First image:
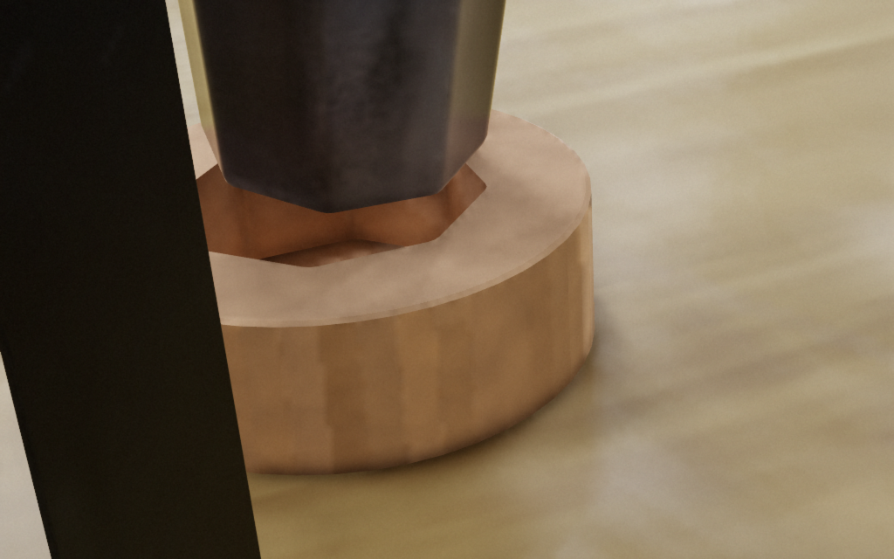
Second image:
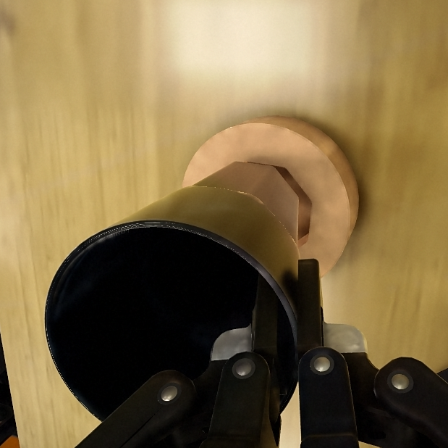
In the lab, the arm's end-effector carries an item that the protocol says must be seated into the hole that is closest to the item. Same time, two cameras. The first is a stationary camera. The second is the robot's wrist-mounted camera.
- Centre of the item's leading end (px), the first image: (344,136)
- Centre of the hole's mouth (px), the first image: (328,192)
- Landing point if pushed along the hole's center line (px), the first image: (348,181)
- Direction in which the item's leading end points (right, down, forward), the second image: [0.14, -0.32, 0.94]
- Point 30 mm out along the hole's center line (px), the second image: (241,231)

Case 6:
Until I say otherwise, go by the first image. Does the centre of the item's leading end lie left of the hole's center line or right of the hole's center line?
Right

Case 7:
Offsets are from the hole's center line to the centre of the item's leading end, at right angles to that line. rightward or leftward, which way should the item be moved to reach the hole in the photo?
leftward

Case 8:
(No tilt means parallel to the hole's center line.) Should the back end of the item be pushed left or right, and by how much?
Left, 3°
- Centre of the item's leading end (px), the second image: (250,208)
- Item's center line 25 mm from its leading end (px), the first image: (340,16)

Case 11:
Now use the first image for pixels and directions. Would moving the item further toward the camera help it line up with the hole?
Yes

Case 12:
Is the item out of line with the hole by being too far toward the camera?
No

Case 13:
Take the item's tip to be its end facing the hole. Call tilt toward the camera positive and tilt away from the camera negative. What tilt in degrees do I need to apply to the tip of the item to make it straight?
+9°

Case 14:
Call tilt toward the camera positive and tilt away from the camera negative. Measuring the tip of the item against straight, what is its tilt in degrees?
-9°
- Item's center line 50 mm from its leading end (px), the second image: (229,243)
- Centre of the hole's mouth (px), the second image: (261,213)
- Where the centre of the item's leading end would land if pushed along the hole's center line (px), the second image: (256,203)
